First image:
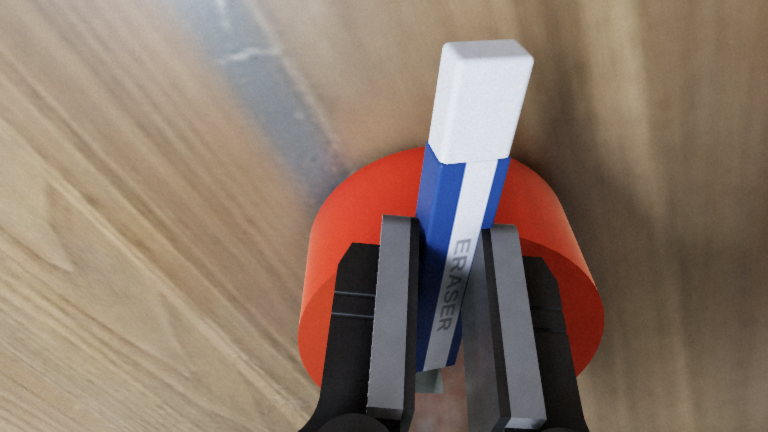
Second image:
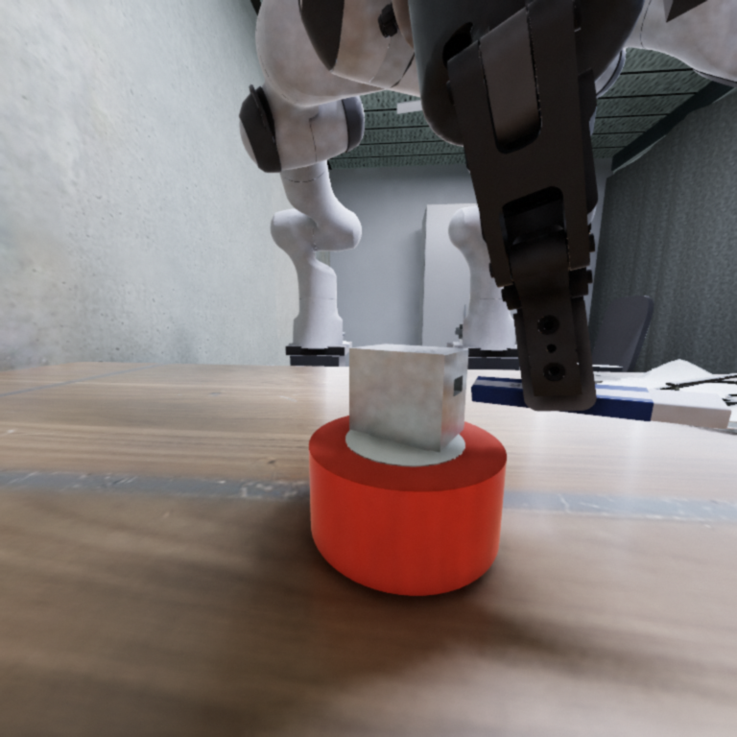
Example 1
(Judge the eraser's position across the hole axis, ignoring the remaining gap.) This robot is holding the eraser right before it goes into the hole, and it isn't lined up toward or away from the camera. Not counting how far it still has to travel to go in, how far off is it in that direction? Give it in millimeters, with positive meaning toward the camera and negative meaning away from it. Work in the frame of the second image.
+1.5 mm

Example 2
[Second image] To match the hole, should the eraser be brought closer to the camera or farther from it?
Farther

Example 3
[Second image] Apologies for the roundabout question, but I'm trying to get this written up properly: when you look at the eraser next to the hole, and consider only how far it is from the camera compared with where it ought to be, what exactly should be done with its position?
Move it farther from the camera

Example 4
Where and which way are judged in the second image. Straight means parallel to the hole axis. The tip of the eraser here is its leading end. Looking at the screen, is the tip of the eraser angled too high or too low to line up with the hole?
Too low

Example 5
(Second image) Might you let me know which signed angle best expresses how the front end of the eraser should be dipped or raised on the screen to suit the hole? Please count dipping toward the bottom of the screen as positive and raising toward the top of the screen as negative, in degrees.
-2°

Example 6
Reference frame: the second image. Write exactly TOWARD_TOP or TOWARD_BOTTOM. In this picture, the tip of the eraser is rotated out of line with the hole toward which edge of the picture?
TOWARD_BOTTOM
